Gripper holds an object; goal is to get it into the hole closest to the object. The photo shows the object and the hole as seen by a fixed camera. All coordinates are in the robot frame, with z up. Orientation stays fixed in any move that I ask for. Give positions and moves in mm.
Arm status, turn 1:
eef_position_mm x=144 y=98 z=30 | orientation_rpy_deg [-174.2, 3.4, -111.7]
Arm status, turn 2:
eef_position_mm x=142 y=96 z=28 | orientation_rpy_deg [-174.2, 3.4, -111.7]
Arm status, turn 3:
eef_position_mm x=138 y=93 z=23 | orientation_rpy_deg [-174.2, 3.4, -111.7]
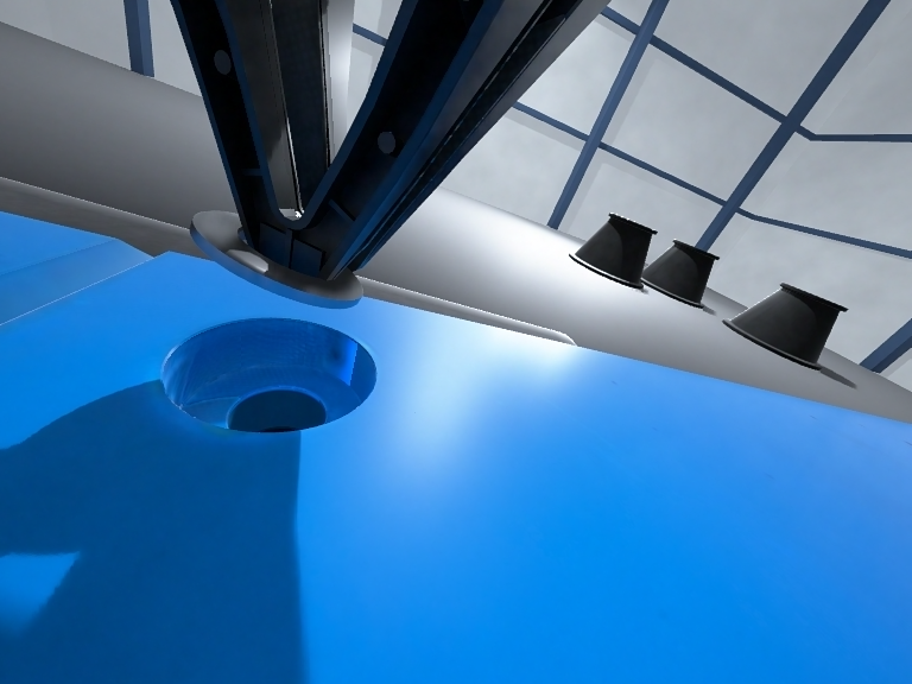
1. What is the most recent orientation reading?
[-174.2, 3.4, -111.7]
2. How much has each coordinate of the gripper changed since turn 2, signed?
x=-4 y=-3 z=-5
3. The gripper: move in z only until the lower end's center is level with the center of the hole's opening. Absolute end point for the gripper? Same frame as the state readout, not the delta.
x=138 y=93 z=1
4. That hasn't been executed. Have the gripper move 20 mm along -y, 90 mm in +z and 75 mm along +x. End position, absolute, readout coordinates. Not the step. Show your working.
Now at x=138 y=93 z=23
Move by x=75 y=-20 z=90
x: 138 + 75 = 213
y: 93 - 20 = 73
z: 23 + 90 = 113
So: x=213 y=73 z=113
